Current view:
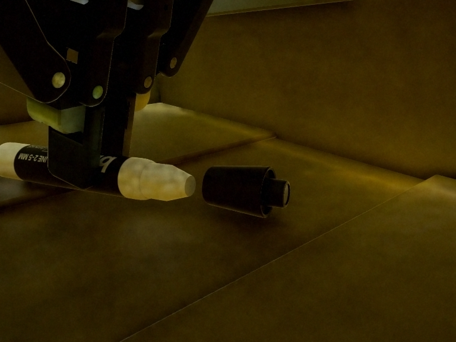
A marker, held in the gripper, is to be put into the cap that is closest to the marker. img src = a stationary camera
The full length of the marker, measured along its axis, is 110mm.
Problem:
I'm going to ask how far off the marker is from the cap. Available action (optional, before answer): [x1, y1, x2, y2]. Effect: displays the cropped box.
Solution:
[50, 100, 240, 290]
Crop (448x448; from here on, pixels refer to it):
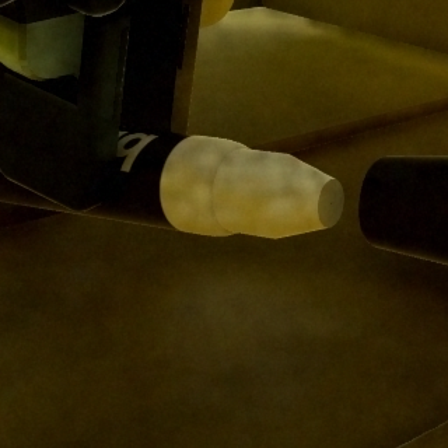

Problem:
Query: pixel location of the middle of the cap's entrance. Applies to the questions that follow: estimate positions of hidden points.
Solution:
x=381, y=201

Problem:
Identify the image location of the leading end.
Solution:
x=331, y=203

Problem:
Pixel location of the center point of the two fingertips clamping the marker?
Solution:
x=92, y=165

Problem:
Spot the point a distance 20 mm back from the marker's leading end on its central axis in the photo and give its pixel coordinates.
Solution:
x=233, y=189

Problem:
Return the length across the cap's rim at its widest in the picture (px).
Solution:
88 px

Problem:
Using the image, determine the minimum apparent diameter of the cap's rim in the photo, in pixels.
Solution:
39 px

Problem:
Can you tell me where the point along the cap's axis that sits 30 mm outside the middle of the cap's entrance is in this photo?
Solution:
x=233, y=182

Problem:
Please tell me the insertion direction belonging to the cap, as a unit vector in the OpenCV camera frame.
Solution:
[0.91, 0.09, -0.41]

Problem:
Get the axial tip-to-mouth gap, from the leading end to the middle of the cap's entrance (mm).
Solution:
6 mm

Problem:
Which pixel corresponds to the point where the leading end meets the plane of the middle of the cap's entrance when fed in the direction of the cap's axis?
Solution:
x=364, y=207

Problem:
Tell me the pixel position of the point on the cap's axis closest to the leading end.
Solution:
x=349, y=197

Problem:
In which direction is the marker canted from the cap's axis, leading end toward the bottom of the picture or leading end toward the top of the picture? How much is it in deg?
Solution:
Down, 1°

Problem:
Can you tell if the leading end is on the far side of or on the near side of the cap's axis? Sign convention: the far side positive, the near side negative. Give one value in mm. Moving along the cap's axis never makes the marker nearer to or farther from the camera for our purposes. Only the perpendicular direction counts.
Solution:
-6

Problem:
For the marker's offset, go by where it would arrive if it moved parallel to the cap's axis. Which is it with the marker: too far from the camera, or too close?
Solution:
Too close to the camera, 6 mm.

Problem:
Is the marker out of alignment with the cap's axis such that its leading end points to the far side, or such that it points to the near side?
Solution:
Near side

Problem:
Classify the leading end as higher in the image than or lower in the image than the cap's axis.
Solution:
Lower
